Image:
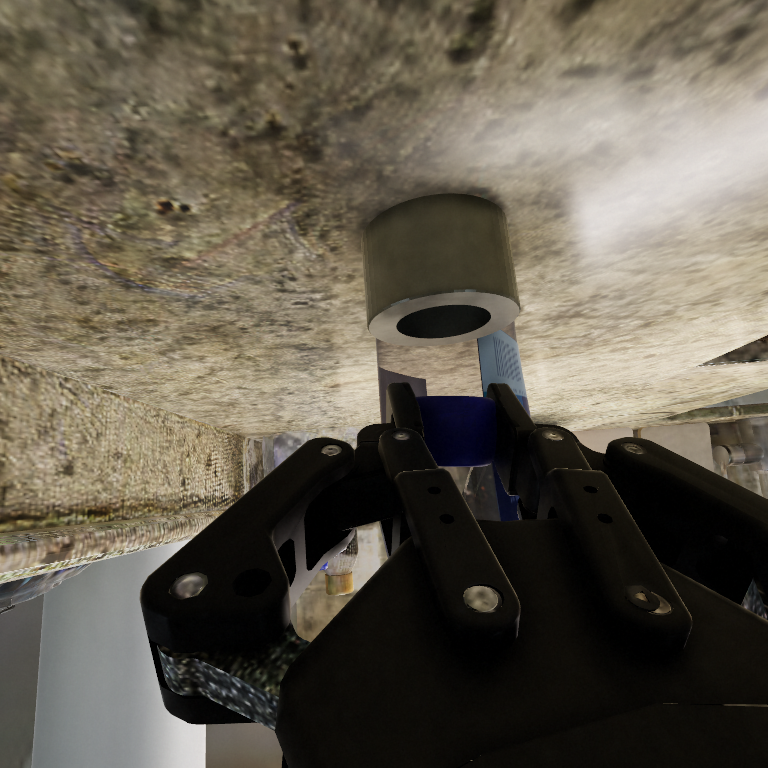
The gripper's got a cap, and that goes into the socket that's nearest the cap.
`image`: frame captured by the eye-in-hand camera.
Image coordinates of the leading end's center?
[450, 398]
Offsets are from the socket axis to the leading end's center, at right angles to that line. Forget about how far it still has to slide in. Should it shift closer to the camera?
Yes
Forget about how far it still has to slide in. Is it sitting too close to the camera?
No
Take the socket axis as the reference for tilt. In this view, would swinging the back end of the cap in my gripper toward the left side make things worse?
Yes
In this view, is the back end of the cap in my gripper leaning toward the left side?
Yes
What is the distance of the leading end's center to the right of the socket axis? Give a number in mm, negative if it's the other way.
-0.3
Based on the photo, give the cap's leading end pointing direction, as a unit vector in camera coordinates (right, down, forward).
[0.03, -0.99, 0.10]
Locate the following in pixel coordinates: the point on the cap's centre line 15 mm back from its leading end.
[449, 441]
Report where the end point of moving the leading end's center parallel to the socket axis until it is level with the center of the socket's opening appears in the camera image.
[442, 330]
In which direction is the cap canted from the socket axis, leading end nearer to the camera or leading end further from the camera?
Nearer
